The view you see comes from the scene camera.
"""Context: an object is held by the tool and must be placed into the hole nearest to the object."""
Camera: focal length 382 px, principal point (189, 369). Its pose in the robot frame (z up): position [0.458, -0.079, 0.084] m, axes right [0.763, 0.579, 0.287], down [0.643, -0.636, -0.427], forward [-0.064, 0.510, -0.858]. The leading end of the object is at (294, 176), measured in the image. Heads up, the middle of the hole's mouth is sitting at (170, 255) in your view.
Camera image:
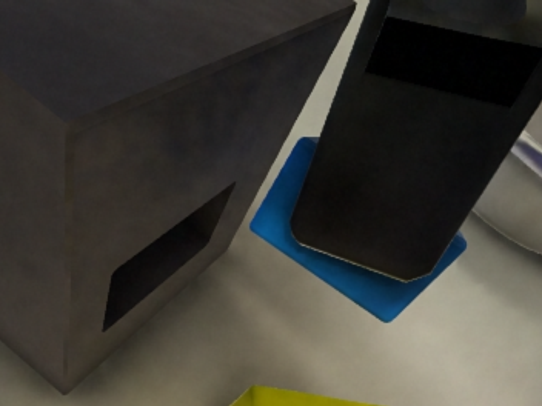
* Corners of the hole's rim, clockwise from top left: (112, 272), (238, 178), (207, 244), (101, 335)
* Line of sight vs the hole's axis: 74°
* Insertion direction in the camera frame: [-0.76, -0.64, 0.06]
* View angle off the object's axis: 81°
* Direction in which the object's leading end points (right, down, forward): [-0.80, -0.60, 0.09]
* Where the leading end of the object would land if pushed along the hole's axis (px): (257, 147)
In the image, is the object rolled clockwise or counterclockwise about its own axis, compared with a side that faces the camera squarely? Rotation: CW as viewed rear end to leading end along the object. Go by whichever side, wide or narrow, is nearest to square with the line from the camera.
Counterclockwise
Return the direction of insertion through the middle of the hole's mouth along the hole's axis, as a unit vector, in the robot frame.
[-1.00, 0.00, 0.00]
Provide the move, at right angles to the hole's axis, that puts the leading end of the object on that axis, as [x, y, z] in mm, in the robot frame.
[0.0, -22.2, -15.5]
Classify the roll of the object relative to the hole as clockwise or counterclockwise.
Clockwise
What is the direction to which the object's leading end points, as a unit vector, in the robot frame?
[-1.00, -0.04, -0.05]
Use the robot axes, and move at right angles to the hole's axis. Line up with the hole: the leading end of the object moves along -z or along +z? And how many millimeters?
15.5 mm -z
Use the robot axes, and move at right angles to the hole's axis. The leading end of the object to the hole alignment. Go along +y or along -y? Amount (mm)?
22.2 mm -y
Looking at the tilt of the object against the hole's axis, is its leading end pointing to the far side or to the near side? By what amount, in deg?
0°
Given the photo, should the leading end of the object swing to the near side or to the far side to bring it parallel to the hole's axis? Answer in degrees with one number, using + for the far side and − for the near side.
0
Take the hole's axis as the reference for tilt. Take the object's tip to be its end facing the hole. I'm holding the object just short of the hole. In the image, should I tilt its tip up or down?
Up
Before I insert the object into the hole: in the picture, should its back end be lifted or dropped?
Dropped
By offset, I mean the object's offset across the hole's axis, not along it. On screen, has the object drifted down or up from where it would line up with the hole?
Up
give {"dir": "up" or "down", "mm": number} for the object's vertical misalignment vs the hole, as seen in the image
{"dir": "up", "mm": 26.0}
